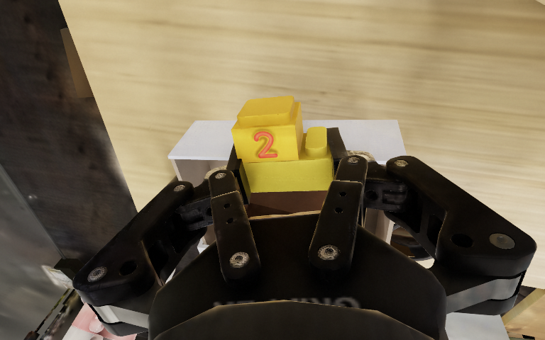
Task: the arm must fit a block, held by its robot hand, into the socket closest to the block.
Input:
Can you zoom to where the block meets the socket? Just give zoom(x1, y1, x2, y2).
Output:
zoom(190, 70, 460, 340)
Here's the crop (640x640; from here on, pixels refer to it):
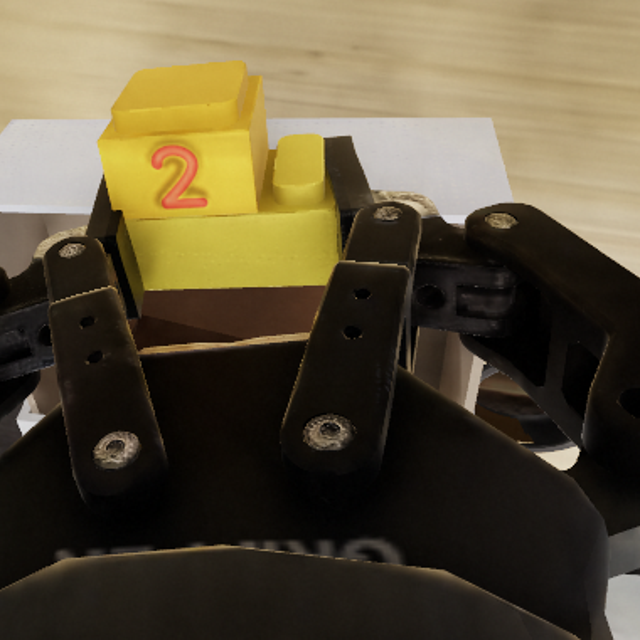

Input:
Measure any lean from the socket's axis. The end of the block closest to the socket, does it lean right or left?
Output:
It leans right.

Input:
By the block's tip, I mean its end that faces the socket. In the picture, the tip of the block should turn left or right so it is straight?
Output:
left

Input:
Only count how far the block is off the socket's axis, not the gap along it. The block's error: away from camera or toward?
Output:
Away from the camera.

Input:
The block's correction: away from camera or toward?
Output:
Toward the camera.

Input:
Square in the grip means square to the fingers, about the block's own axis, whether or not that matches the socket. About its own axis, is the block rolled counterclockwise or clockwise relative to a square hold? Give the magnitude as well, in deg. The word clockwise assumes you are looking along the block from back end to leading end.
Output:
Clockwise, 7°

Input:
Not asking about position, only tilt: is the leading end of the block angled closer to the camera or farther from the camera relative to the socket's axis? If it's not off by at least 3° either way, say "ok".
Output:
Closer

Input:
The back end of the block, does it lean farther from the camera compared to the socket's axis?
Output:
Yes

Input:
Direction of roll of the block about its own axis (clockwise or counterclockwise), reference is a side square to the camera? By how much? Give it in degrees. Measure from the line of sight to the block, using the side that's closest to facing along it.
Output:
Clockwise, 10°
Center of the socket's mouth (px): (210, 377)
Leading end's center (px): (239, 250)
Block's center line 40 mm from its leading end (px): (218, 94)
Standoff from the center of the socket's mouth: 43.5 mm
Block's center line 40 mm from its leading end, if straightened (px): (276, 108)
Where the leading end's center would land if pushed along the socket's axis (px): (210, 363)
